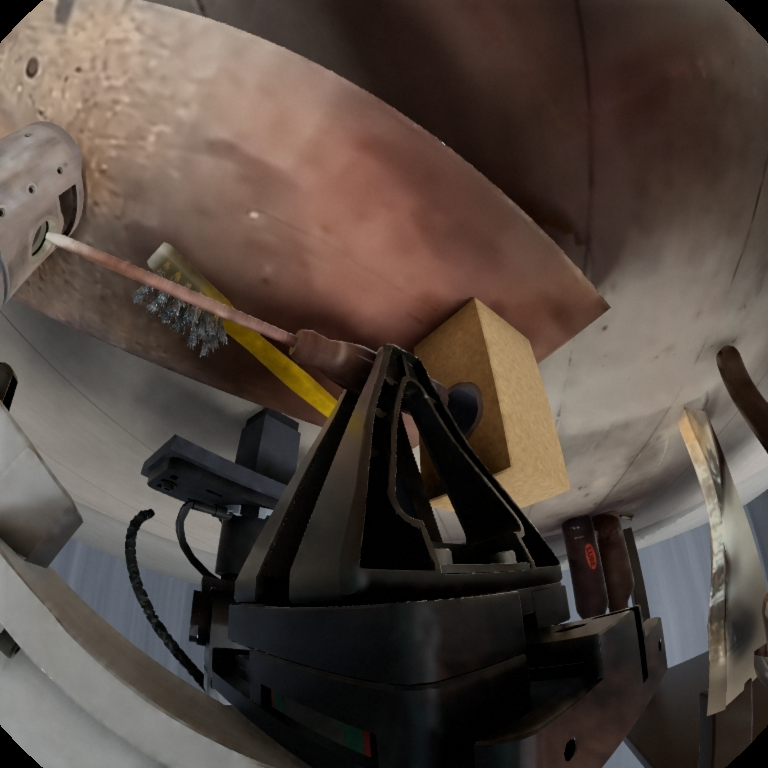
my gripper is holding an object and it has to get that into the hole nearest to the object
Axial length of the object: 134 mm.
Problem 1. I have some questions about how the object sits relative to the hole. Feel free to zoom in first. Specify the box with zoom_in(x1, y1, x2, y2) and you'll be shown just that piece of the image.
zoom_in(340, 290, 580, 530)
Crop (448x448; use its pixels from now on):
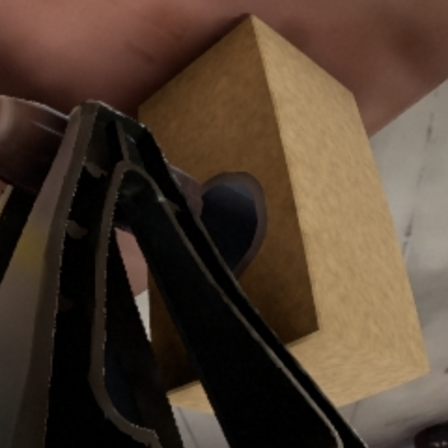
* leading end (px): x=183, y=213
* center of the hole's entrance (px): x=216, y=231
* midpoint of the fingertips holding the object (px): x=82, y=145
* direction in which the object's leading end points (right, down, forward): [0.80, 0.34, 0.50]
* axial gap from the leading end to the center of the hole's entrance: 4 mm
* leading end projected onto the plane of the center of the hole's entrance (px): x=198, y=220
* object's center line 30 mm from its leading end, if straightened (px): x=53, y=152
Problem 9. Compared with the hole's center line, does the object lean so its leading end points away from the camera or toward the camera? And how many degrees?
away, 1°
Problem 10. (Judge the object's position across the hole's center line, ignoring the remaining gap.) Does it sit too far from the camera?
Yes.
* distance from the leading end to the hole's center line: 6 mm
